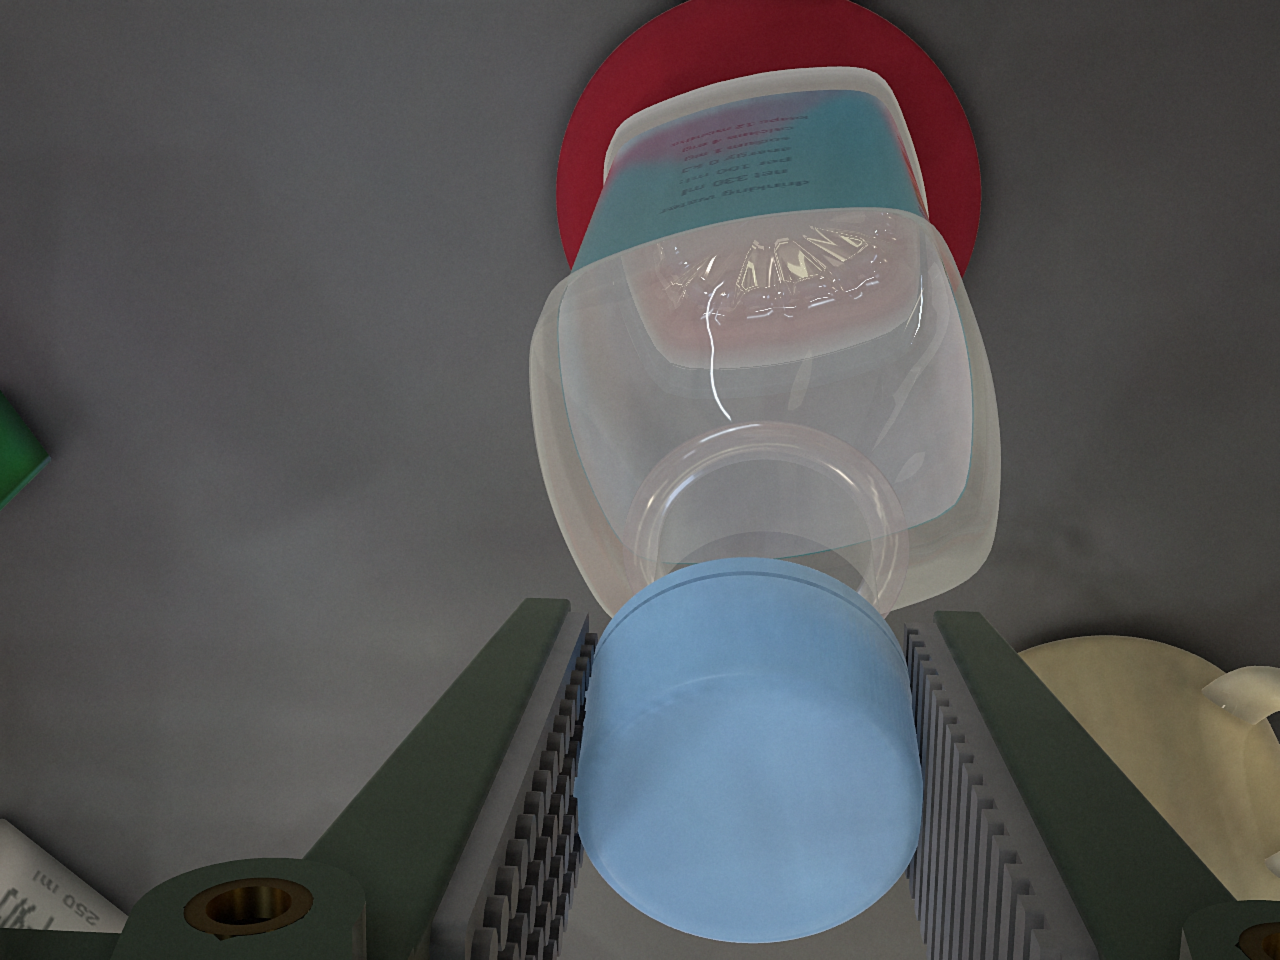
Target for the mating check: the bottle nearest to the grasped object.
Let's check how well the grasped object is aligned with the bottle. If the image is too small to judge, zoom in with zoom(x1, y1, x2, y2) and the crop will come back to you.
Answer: zoom(380, 150, 1100, 870)
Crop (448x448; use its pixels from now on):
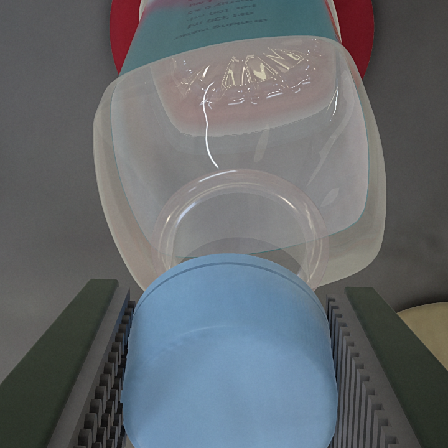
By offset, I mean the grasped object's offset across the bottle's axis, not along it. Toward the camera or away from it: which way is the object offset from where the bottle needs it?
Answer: Toward
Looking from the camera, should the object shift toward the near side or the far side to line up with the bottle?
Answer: Far side
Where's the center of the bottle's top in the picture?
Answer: (239, 252)
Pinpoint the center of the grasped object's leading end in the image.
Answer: (228, 337)
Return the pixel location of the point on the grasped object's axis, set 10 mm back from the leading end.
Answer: (228, 377)
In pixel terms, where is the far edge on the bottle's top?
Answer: (238, 326)
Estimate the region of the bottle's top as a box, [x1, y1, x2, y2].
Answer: [150, 171, 329, 326]
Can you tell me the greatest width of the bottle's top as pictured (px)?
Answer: 178
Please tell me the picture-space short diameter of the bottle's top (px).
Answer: 155
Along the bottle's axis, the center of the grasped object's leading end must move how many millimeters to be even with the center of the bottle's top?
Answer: 30.4 mm
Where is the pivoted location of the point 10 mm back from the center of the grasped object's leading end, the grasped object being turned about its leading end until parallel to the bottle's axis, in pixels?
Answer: (227, 376)
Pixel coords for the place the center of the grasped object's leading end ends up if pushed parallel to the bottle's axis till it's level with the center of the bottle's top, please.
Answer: (231, 244)
